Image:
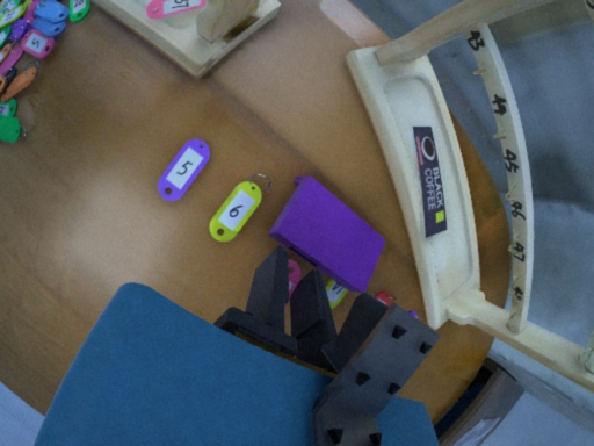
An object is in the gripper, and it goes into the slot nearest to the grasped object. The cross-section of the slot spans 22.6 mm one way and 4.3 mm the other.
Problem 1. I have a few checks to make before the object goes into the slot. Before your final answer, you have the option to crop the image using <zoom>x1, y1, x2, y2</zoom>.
<zoom>230, 190, 350, 310</zoom>
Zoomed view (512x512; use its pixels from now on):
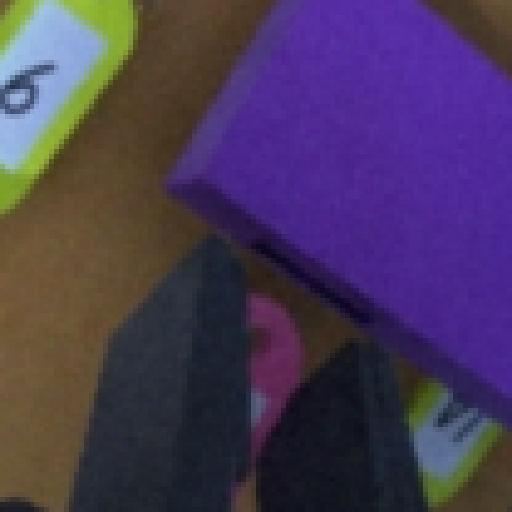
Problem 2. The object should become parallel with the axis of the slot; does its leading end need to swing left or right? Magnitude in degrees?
left, 1°
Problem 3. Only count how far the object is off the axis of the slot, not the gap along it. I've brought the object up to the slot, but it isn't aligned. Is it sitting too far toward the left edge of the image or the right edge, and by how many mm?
The left edge, 4 mm
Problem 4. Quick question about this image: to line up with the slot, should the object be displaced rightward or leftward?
It should be displaced rightward.
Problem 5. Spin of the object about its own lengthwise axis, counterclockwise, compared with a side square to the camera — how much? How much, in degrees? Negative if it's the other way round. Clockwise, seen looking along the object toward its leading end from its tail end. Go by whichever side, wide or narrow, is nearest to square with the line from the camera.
-34
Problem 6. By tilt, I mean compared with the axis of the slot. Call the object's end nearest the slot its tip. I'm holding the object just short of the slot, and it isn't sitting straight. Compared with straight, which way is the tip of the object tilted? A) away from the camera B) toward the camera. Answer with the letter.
B
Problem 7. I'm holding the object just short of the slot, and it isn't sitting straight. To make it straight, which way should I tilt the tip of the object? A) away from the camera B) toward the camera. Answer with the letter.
A
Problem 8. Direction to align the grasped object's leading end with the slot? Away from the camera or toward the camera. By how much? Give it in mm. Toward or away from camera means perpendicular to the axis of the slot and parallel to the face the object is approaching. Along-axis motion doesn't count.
Can't tell exactly from this view: probably between 1 mm away and 12 mm away. A closer look or another angle would help.
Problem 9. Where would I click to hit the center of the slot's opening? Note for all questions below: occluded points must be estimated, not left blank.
(313, 284)
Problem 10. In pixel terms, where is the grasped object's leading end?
(272, 303)
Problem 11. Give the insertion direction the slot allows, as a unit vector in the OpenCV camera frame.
[0.46, -0.80, 0.37]
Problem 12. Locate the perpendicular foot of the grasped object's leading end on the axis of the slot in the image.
(293, 321)
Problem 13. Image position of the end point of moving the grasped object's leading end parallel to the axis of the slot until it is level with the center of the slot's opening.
(293, 265)
